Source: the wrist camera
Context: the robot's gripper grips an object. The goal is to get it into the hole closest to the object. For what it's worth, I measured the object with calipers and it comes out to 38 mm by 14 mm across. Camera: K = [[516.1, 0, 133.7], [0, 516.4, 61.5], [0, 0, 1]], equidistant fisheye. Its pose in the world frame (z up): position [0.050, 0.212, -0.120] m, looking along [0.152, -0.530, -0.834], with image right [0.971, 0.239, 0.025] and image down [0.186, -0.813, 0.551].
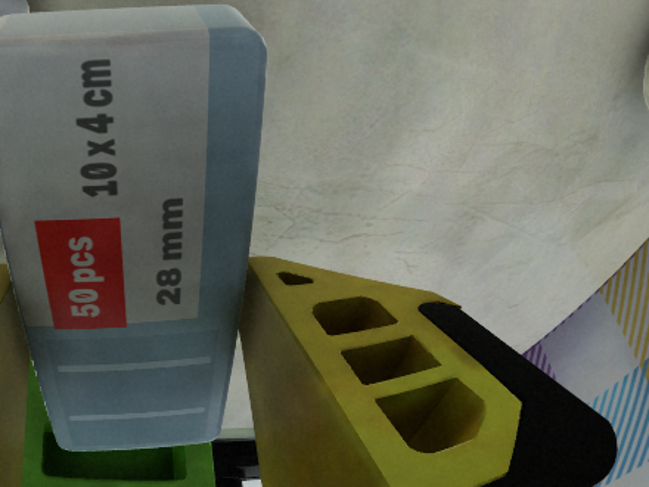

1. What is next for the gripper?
Tilt the object's rear end 15.3° right and 12.5° toward the bottom of the picture, pivoting on its leading end. Shift the object 1 mm toward the bottom of the picture. Then slide it straight in.
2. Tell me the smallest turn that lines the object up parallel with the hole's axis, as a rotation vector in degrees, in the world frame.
[13, 0, -15]
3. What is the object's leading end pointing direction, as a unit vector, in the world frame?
[0.26, -0.94, 0.22]
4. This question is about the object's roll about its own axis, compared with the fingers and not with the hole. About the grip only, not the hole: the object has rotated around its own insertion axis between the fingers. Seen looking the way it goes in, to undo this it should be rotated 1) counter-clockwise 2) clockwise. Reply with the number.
2
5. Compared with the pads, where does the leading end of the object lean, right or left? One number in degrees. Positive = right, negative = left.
0.1
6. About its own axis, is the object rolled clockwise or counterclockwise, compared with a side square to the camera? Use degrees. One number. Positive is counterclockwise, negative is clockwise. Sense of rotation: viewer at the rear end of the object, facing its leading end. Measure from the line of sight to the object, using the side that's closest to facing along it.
0.8
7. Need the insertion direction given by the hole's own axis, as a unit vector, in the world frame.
[0.00, -1.00, 0.00]
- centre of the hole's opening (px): [115, 453]
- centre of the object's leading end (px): [137, 427]
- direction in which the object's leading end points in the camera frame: [0.03, 0.94, 0.35]
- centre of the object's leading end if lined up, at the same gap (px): [137, 432]
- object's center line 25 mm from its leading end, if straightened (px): [167, 395]
